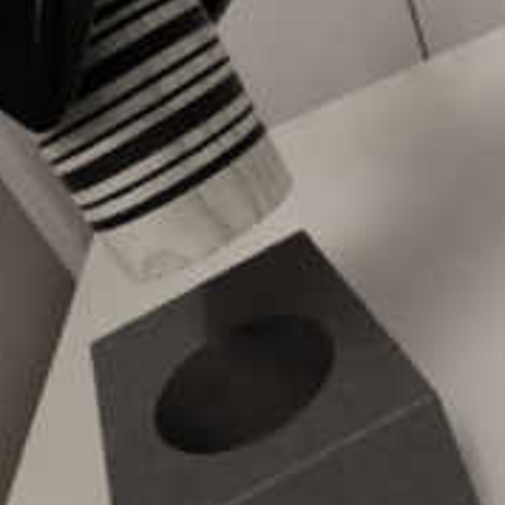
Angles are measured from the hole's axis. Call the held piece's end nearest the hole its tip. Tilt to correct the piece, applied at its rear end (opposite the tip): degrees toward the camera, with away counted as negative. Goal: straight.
11°

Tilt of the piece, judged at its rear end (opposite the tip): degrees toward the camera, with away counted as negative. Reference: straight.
-11°

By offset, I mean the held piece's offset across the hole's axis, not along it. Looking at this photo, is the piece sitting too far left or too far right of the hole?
It's sitting too far right.

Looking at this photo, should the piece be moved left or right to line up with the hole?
It should be moved left.

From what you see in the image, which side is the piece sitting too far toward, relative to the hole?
The right

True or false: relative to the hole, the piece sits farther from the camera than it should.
True

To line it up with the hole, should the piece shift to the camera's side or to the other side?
the camera's side

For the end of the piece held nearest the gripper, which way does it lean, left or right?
left

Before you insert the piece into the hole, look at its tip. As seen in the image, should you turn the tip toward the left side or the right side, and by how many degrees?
The left side, 2 degrees

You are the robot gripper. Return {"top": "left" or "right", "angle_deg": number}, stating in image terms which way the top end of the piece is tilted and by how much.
{"top": "left", "angle_deg": 2}
